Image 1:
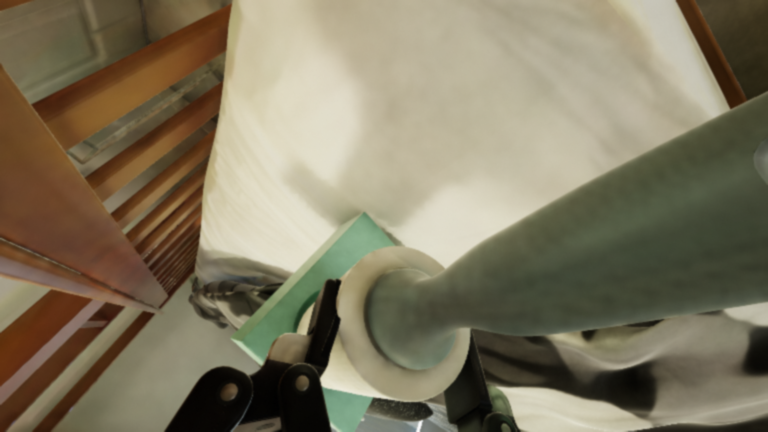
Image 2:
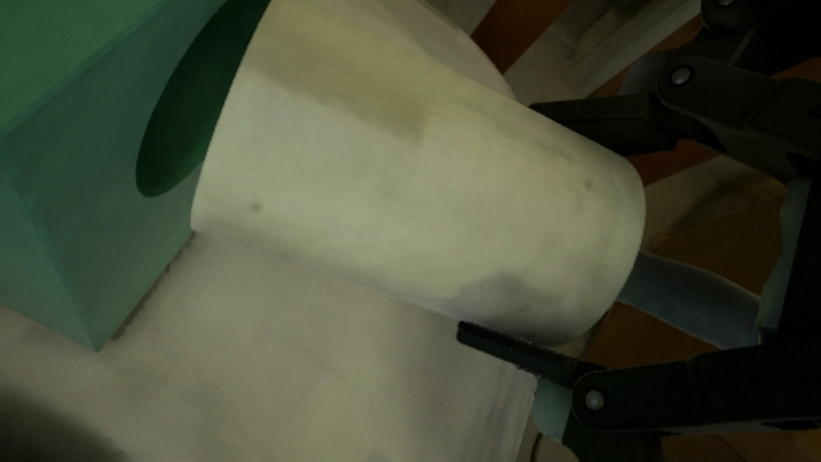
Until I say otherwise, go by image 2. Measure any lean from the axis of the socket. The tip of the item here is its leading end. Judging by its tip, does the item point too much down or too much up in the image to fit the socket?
down
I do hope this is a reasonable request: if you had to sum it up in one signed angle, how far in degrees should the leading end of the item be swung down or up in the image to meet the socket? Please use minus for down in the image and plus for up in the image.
+10°
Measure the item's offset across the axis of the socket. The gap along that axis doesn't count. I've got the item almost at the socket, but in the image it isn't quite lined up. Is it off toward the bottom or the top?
bottom
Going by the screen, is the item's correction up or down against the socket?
The correction is up on the screen.
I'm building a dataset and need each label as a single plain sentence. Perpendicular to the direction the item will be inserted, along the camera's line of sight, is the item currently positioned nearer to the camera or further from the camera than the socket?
It is positioned nearer to the camera.
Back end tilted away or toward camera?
away
